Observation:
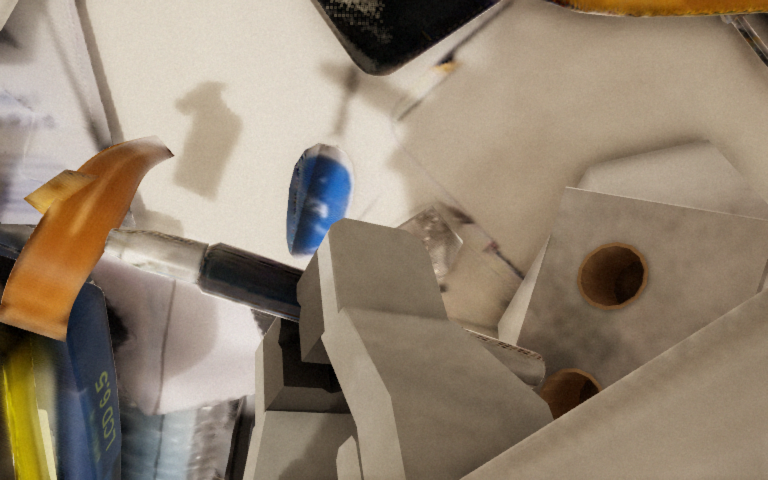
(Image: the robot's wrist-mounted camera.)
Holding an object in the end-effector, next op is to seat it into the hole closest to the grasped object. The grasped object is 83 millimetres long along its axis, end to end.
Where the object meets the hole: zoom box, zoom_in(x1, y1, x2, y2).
zoom_in(450, 220, 670, 440)
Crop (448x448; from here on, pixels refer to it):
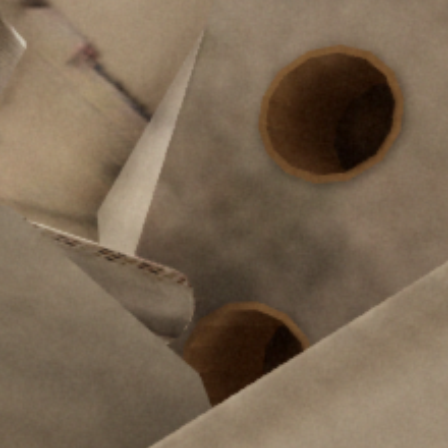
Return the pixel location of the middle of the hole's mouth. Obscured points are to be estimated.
x=245, y=371
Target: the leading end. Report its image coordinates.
x=176, y=309
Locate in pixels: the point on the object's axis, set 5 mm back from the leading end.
x=135, y=297
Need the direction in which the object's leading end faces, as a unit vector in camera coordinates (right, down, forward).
[0.90, 0.33, 0.30]
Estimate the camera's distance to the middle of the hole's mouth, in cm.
12.0 cm
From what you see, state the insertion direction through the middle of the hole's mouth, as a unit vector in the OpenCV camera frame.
[0.71, 0.19, 0.68]
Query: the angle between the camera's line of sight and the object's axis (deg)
53
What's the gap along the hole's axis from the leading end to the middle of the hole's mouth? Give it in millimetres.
6 mm
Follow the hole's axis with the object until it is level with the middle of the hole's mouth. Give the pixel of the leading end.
x=207, y=311
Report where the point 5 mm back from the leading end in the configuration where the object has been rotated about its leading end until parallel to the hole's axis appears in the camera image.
x=149, y=308
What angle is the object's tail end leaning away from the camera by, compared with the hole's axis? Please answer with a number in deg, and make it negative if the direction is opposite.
+22
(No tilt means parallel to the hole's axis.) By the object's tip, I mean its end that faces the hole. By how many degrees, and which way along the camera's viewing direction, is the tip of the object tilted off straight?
22° toward the camera
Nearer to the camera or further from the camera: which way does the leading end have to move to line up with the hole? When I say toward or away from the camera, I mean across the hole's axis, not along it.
nearer
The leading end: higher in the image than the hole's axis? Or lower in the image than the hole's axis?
higher
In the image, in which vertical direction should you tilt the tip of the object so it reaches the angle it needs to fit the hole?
Up
